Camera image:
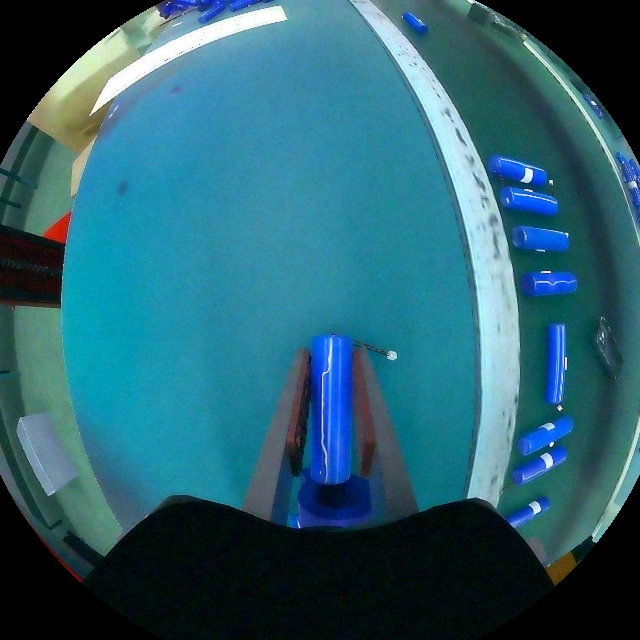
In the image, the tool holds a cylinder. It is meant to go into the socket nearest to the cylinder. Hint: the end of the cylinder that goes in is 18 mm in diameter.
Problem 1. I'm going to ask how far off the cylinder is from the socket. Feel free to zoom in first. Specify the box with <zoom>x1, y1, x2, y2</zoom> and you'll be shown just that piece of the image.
<zoom>240, 330, 440, 530</zoom>
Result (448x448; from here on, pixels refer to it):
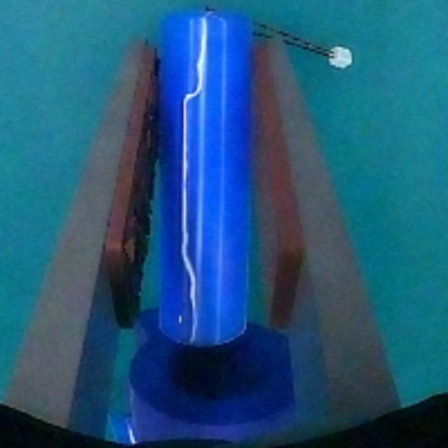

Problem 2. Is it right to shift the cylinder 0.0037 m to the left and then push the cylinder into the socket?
No. That move goes the wrong way. Tilt the cylinder's rear end 8° toward the viewer, pivoting on its leading end. Shift the cylinder 0.0037 m to the right. Then slide it straight in.
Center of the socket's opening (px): (219,366)
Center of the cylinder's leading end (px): (202,329)
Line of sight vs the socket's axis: 50°
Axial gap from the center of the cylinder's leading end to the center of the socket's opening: 0.0110 m
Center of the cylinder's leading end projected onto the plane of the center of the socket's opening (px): (202,366)
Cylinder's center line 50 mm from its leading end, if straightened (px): (201,105)
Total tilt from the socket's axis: 8°
